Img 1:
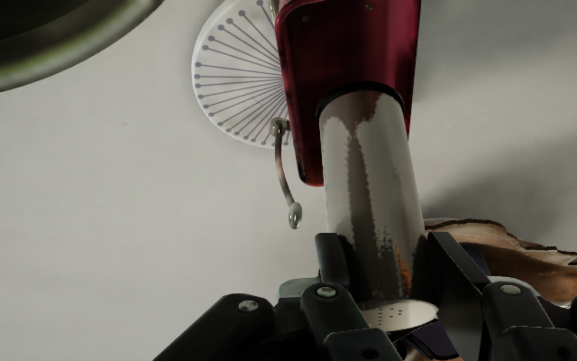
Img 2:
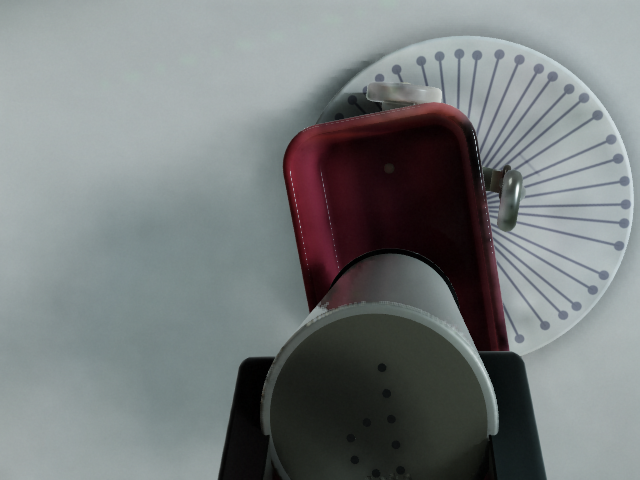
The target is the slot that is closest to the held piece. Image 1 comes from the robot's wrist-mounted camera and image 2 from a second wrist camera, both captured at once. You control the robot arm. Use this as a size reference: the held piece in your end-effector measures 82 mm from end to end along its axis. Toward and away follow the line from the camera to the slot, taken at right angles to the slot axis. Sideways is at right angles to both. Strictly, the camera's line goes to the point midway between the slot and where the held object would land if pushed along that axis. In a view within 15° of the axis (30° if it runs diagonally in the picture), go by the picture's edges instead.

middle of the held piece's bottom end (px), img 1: (359, 110)
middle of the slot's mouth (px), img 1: (351, 103)
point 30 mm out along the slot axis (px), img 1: (368, 161)
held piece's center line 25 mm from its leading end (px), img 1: (366, 163)
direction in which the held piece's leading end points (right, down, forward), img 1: [-0.03, -0.84, 0.54]
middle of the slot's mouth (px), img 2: (401, 309)
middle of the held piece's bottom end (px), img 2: (391, 314)
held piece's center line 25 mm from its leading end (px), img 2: (388, 334)
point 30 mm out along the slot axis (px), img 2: (386, 345)
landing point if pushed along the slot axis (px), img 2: (393, 310)
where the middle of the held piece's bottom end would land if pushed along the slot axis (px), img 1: (357, 102)
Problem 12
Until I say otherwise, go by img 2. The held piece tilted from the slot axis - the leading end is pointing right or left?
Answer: left
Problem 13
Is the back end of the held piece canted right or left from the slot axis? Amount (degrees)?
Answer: 3° right
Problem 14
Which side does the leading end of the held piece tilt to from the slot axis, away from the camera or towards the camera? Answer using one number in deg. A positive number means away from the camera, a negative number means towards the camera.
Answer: 7
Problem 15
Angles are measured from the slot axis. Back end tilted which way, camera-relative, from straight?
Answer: Toward the camera.
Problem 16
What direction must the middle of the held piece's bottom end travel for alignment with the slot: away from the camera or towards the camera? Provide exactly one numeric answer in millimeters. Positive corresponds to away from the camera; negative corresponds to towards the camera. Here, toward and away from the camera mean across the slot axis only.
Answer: -1
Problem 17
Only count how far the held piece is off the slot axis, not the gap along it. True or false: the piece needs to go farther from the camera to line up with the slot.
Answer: False
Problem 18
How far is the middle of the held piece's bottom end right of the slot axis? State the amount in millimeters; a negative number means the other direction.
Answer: -2
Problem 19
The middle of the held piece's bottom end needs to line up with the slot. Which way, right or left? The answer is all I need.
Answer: right
